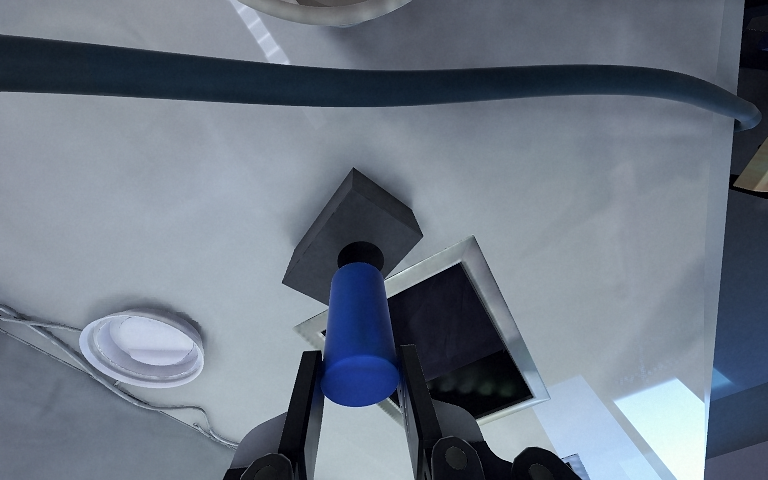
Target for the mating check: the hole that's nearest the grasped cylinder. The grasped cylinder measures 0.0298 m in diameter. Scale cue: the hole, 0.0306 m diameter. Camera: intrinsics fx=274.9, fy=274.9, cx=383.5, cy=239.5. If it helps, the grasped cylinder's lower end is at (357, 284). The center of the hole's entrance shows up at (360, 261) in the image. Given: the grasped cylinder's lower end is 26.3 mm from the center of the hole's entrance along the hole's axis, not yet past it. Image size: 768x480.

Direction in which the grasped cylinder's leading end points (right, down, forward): [-0.10, -0.46, 0.88]
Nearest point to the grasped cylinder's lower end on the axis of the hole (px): (361, 287)
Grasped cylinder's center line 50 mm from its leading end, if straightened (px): (358, 361)
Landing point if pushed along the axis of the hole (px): (357, 258)

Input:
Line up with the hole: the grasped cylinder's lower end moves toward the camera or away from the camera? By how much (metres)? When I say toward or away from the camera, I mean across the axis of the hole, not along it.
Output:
Away, 0.002 m

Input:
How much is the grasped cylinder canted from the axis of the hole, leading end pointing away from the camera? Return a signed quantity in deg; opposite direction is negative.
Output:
2

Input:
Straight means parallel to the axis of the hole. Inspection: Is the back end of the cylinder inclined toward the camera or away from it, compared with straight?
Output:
The back end is inclined 2° toward the camera.

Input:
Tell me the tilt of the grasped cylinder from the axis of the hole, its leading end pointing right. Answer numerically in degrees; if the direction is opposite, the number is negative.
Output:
-1
